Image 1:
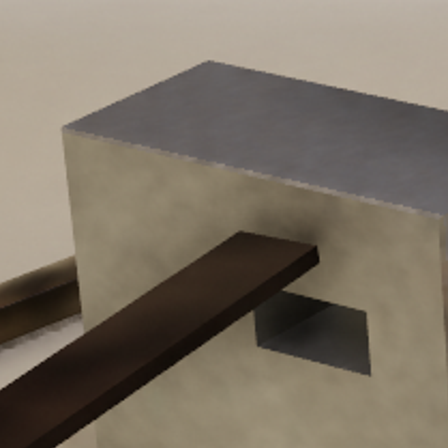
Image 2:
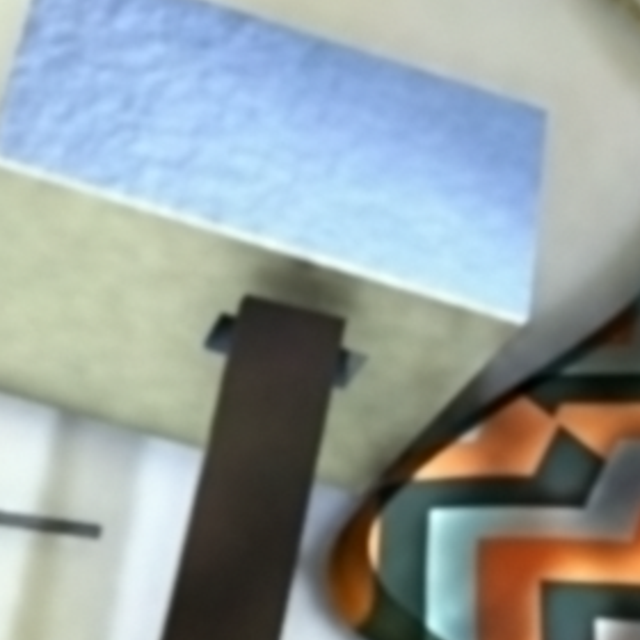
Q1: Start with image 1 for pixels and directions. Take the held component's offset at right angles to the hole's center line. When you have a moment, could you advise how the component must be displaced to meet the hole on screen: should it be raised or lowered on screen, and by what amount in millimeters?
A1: Lowered, 9.4 mm
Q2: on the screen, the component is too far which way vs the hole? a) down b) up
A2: b
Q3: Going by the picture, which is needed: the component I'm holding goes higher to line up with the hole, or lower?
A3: lower
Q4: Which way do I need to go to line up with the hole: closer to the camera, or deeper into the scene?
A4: Deeper into the scene.
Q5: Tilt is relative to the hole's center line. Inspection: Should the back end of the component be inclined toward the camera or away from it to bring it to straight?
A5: The back end should be inclined 4° toward the camera.
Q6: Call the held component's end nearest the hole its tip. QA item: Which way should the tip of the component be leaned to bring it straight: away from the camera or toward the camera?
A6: The tip should be leaned 4° away from the camera.
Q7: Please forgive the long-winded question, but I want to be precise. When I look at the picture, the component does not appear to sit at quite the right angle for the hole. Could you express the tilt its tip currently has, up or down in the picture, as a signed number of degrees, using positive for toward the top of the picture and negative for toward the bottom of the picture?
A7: +5°
